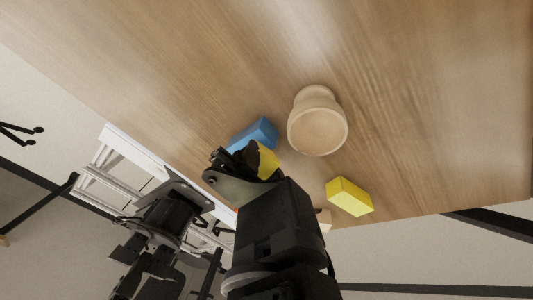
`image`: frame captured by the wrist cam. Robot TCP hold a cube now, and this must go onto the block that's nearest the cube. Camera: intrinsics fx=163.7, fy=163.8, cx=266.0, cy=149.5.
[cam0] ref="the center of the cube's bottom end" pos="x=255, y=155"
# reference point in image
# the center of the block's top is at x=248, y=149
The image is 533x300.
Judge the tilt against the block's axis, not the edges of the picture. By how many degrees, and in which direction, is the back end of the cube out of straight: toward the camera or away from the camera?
21°, toward the camera
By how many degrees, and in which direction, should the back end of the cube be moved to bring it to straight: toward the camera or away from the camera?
21°, away from the camera
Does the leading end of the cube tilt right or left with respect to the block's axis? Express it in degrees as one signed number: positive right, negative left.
-16
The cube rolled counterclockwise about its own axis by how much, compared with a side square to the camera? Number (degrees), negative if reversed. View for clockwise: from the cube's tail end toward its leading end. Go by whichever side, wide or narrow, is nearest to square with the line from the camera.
36
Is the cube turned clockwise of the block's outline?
No.
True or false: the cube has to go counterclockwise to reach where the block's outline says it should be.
False.
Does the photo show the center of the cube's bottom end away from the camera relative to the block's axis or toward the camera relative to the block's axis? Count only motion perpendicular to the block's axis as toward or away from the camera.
toward
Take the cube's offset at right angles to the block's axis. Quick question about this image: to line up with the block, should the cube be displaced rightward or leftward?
It should be displaced leftward.
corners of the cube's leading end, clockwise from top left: x=253, y=138, x=273, y=151, x=258, y=170, x=237, y=158
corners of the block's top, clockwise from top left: x=222, y=150, x=259, y=128, x=276, y=147, x=239, y=165
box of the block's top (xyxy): [222, 128, 276, 165]
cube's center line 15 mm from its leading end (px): x=258, y=161
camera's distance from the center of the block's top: 19.6 cm
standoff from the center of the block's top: 9.2 mm
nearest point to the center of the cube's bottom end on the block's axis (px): x=245, y=154
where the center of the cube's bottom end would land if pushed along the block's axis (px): x=257, y=149
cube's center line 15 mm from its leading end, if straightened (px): x=252, y=164
